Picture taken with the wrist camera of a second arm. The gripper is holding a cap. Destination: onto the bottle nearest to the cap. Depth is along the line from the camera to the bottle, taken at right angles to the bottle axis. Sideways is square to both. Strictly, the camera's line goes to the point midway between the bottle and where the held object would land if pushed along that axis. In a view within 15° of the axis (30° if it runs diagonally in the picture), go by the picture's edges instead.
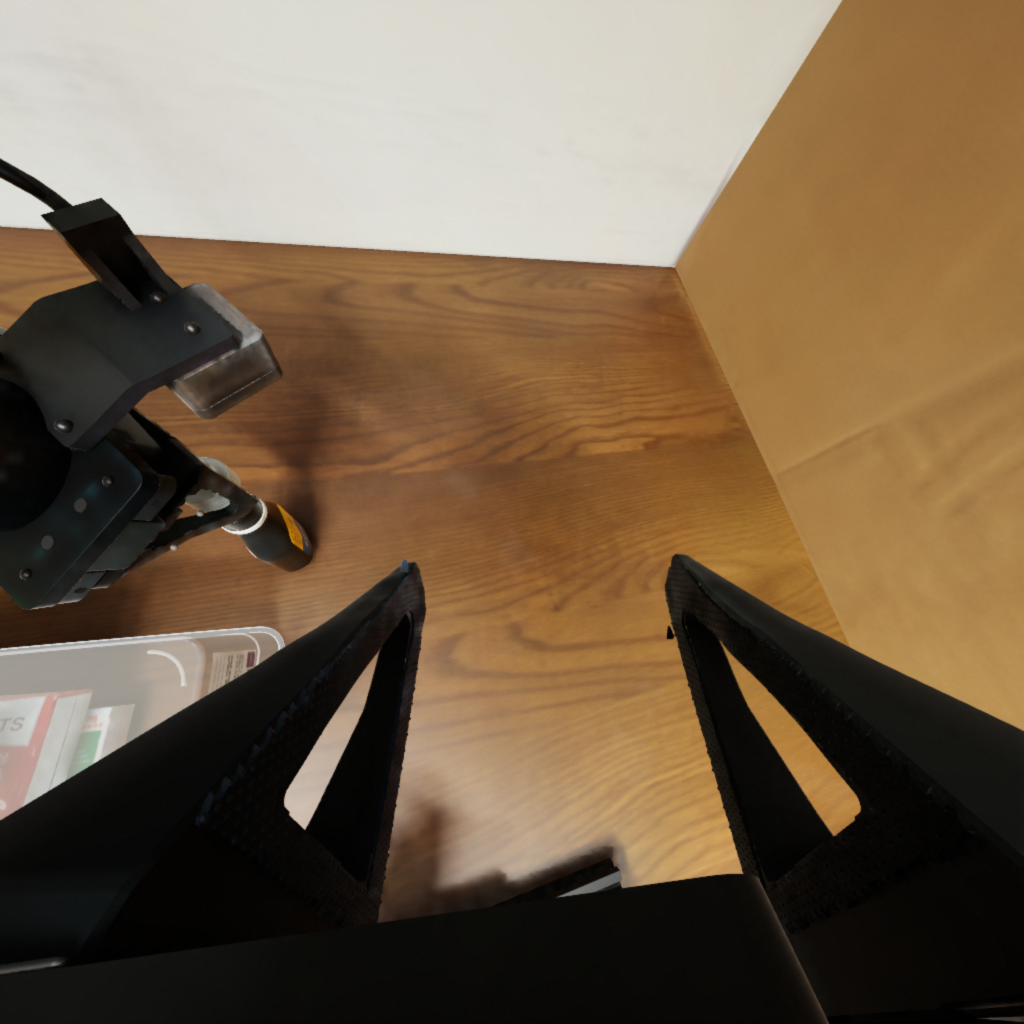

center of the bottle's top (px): (231, 506)
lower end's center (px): (213, 488)
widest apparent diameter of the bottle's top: 43 px
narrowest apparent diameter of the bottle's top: 33 px
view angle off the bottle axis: 33 deg
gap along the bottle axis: 26.6 mm
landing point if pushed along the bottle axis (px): (235, 504)
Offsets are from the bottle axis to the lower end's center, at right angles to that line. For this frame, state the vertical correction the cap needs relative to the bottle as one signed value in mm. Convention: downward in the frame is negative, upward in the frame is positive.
-2.4 mm
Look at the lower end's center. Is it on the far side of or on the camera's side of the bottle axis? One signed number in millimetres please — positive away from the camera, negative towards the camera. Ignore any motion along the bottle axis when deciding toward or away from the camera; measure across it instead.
-0.3
